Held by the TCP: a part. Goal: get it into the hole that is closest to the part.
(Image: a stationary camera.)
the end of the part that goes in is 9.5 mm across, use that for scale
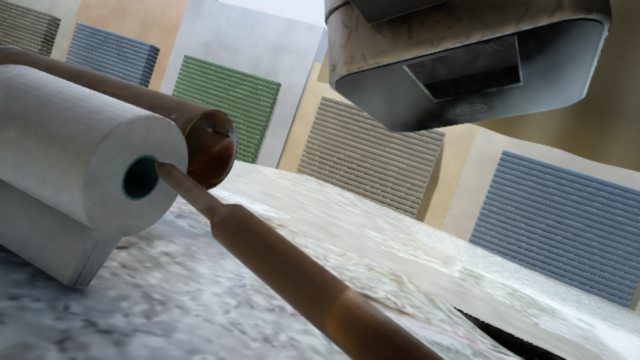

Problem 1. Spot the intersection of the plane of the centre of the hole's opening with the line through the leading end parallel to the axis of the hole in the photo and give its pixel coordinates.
(149, 158)

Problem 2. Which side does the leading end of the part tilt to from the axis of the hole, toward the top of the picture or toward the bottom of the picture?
Up

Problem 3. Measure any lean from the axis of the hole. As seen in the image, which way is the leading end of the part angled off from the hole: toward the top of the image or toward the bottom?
top

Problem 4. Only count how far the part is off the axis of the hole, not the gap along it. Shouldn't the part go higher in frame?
No

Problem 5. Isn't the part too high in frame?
Yes

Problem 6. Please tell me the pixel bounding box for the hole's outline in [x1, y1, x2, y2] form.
[123, 157, 159, 198]

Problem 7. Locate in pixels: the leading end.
(153, 160)

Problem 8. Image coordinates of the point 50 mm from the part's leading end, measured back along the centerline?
(286, 268)

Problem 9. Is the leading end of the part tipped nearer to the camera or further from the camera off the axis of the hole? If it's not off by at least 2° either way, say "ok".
Further

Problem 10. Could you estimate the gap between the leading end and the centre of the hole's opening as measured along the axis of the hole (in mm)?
1.3 mm

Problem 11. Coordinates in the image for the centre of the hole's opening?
(142, 177)
